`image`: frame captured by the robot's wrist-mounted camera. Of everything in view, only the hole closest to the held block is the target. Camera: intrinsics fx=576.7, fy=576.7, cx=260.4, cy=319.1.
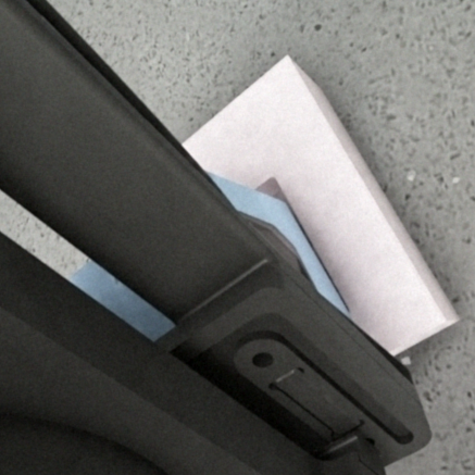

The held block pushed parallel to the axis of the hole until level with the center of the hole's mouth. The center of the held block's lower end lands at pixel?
(265, 310)
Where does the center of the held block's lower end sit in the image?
(261, 310)
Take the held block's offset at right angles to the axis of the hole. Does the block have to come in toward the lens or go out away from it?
out
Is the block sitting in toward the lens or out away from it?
in
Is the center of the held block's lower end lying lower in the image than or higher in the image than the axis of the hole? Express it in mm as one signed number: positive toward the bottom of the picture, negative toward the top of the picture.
9.5
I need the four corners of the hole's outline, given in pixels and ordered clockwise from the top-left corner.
(162, 258), (273, 174), (350, 312), (225, 387)
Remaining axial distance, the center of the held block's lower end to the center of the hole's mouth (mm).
3.1 mm
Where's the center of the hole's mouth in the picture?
(249, 283)
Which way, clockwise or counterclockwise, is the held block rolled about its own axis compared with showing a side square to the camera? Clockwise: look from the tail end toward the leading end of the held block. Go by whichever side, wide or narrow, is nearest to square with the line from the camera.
counterclockwise
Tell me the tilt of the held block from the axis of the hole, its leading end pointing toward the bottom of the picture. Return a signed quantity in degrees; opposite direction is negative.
-1
